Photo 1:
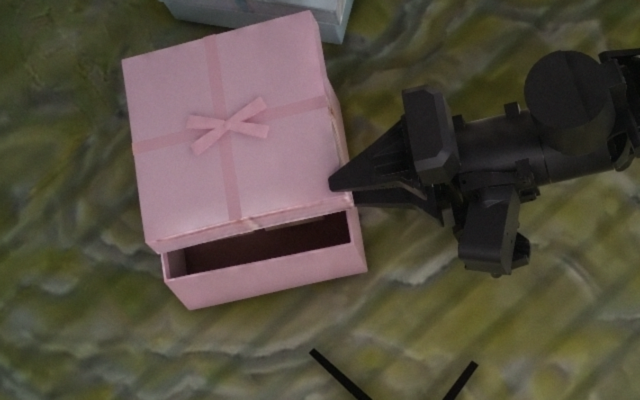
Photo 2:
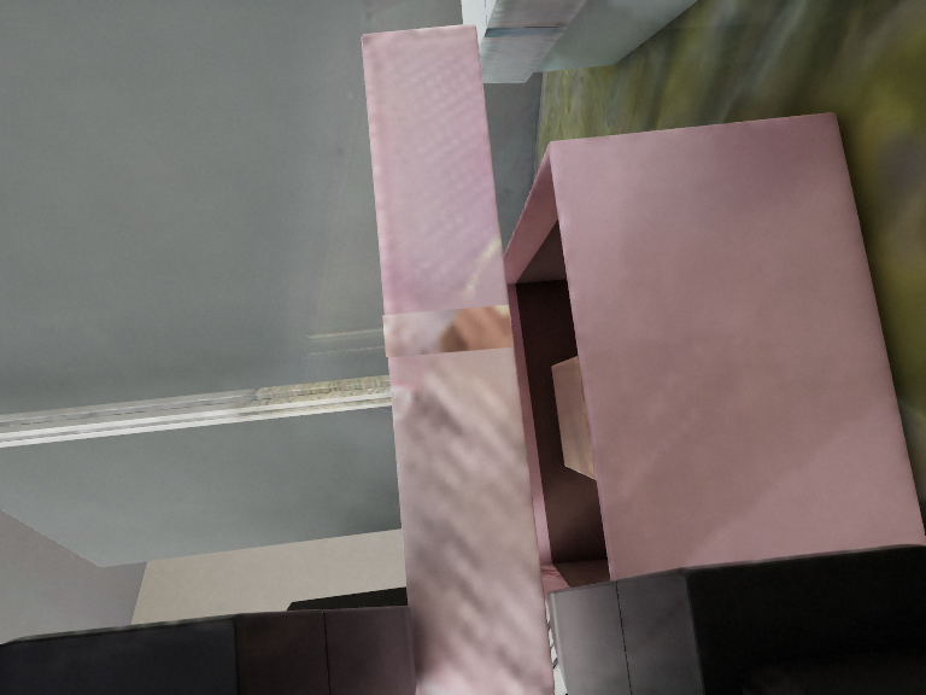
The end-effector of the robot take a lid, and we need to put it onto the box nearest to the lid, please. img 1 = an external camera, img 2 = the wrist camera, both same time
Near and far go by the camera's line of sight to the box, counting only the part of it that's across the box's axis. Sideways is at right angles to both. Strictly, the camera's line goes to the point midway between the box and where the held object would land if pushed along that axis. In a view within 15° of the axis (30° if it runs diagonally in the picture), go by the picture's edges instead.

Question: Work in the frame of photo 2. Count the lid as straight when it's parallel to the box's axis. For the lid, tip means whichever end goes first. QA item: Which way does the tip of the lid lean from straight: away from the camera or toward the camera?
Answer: The tip leans 4° toward the camera.
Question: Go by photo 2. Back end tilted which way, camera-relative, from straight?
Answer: Away from the camera.
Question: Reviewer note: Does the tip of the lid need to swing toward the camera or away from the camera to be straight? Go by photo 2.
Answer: The tip needs to swing 4° away from the camera.
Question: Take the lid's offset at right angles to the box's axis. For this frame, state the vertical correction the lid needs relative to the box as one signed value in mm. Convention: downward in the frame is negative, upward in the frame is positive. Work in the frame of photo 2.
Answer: -25 mm
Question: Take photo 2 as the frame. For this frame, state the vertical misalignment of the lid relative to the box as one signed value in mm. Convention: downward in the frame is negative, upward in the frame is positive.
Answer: +25 mm
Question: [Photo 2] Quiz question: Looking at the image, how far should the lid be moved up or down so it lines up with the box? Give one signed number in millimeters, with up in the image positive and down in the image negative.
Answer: -25 mm
